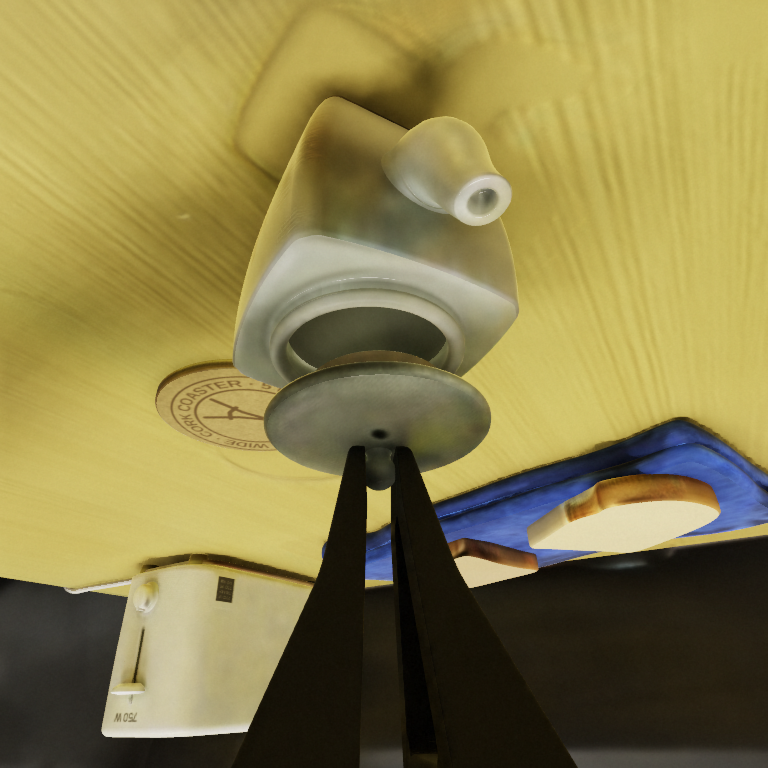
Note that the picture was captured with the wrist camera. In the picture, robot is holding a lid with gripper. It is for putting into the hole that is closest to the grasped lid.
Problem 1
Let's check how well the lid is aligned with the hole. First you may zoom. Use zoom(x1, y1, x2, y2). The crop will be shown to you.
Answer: zoom(150, 220, 470, 540)
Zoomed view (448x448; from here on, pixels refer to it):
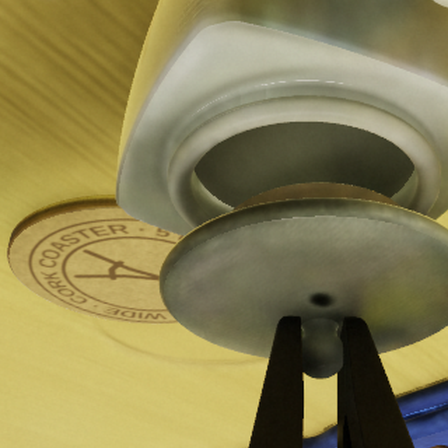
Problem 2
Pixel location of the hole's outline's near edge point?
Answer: [303, 123]
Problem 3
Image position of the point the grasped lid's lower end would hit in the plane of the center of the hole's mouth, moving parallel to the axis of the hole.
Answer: [317, 224]
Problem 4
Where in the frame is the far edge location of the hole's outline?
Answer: [307, 255]
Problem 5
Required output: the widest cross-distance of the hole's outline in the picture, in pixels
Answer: 233
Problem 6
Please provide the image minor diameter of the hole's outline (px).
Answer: 131
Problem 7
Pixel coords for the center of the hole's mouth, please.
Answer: [306, 198]
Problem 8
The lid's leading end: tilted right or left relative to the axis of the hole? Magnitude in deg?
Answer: 0 deg
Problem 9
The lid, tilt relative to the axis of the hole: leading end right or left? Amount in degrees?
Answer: 0 deg
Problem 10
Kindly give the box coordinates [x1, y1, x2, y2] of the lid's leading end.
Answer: [217, 180, 417, 286]
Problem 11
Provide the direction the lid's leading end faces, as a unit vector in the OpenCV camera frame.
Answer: [-0.03, -0.84, 0.54]
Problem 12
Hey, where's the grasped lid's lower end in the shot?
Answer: [317, 239]
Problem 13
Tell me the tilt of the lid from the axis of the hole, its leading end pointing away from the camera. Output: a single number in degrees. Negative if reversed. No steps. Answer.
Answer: 1
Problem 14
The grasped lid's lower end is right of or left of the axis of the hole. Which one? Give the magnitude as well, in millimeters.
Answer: 2.0 mm right
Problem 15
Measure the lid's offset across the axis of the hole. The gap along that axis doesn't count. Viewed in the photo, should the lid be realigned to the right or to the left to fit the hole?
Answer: Left
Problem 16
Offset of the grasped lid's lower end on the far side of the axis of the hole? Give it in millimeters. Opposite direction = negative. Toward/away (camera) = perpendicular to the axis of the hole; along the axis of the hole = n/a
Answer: 8.9
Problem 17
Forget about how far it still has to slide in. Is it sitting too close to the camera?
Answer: No
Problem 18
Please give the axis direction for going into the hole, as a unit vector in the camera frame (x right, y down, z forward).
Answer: [-0.02, -0.85, 0.52]
